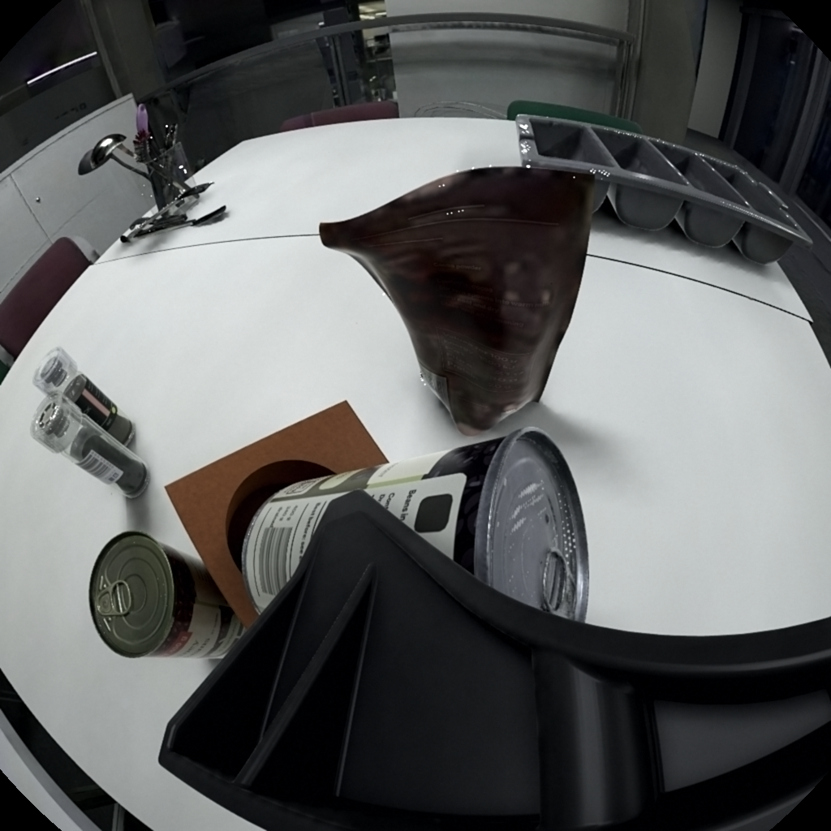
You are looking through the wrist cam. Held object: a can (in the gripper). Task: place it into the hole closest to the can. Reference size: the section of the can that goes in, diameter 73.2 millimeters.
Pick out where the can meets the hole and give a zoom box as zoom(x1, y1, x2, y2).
zoom(130, 331, 630, 831)
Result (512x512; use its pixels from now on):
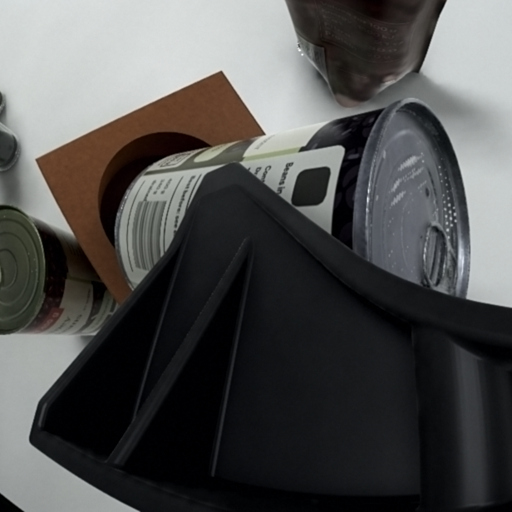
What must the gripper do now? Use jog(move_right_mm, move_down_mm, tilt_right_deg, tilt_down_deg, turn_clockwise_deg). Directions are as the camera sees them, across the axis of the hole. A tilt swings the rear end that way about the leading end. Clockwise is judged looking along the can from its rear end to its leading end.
jog(-5.8, -18.3, -25, -6, 0)
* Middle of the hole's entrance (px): (174, 202)
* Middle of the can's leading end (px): (189, 236)
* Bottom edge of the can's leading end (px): (179, 316)
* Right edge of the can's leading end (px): (248, 244)
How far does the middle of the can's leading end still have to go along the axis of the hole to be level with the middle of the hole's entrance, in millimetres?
Unclear from nearly end-on: roughly 5 to 26 mm. A look from the side would settle it.
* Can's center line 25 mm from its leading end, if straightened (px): (201, 229)
